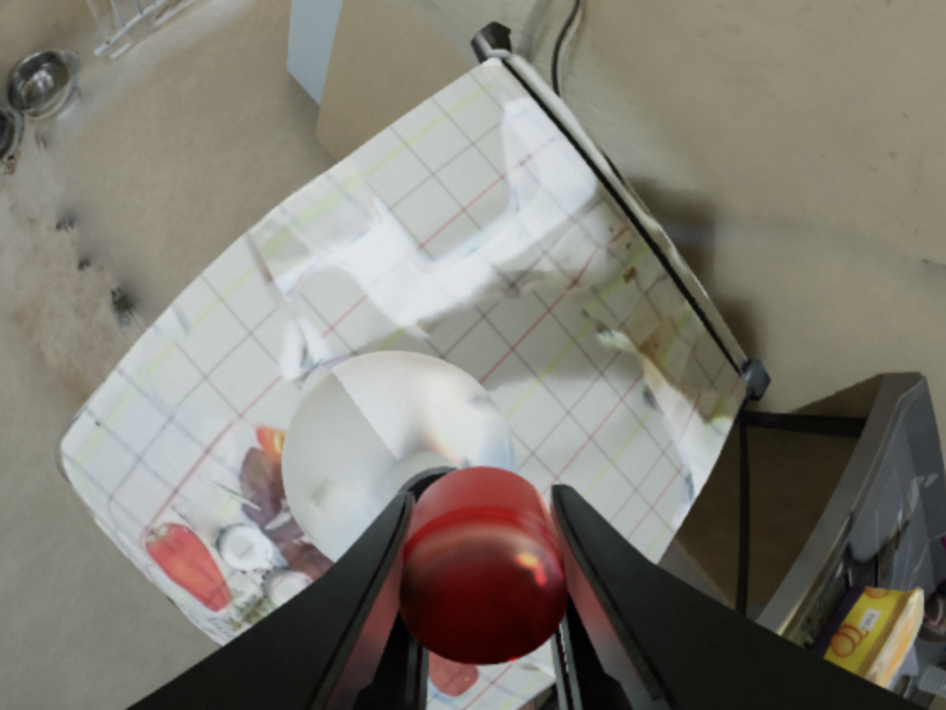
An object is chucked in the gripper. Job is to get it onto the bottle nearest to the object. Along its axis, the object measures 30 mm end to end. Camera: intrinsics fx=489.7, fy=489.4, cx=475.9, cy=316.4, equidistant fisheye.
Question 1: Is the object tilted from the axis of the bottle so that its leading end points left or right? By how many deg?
Right, 19.5 deg

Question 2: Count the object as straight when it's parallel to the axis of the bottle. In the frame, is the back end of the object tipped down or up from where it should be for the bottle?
down

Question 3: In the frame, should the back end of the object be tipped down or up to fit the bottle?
up

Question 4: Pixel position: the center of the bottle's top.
(441, 515)

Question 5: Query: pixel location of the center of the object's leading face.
(481, 527)

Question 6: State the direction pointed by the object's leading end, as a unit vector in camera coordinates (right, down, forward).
[0.00, -0.02, 1.00]

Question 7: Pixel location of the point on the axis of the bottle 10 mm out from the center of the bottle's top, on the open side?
(455, 531)

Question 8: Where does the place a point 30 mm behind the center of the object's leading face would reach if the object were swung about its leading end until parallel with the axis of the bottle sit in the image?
(551, 589)

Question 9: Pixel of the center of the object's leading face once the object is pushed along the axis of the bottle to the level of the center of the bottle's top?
(467, 514)
